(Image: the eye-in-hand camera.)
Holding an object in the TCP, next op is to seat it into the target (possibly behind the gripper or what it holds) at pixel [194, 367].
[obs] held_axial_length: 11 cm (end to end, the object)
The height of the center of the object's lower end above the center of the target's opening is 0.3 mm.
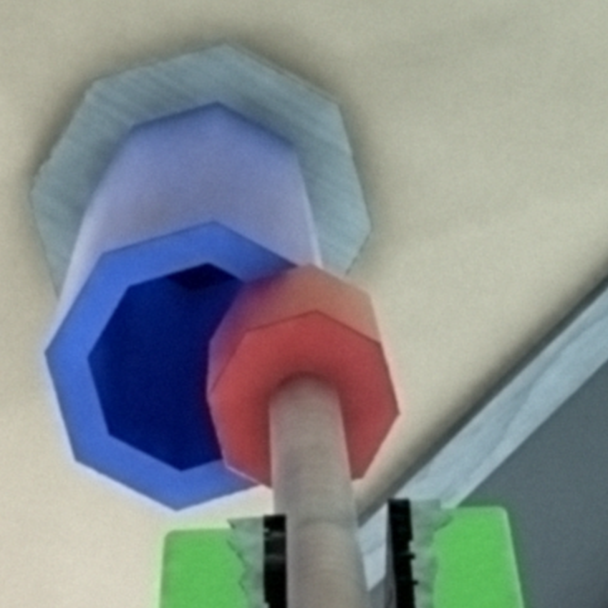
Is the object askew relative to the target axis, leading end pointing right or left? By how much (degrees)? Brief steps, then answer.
Leading end at (298, 349)
50 mm back along its center line: (313, 502)
If it were straight, that would be at (317, 510)
The difference has a component of 3.8 px left
At about 11.56 px/mm, that's 3.8 / 11.56 = 0.3 mm
Its rear end leans asin(0.3 / 50) = 0° that way
Answer: 0 degrees

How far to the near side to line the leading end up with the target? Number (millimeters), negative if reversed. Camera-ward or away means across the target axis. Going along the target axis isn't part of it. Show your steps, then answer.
Leading end at (298, 349), target at (194, 367)
Gap along the axis ≈ 0.3 mm
Pushed straight in, it lands at (298, 349)
Its miss has a component of 10.5 px to the near side
Scale that way ≈ 8.98 px/mm
Offset = 10.5 / 8.98 = 1.2 mm
Answer: -1.2

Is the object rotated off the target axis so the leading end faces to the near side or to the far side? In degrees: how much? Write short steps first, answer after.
If it were straight, the object would be seen about 16° from end-on
It's seen about 15° from end-on
Its rear end leans 16 - 15 = 1° to the near side, so its leading end points to the far side
Answer: 1 degree to the far side

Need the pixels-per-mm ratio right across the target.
9.3

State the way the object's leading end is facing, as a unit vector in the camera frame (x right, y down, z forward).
[-0.16, -0.04, 0.99]

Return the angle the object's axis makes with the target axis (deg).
1
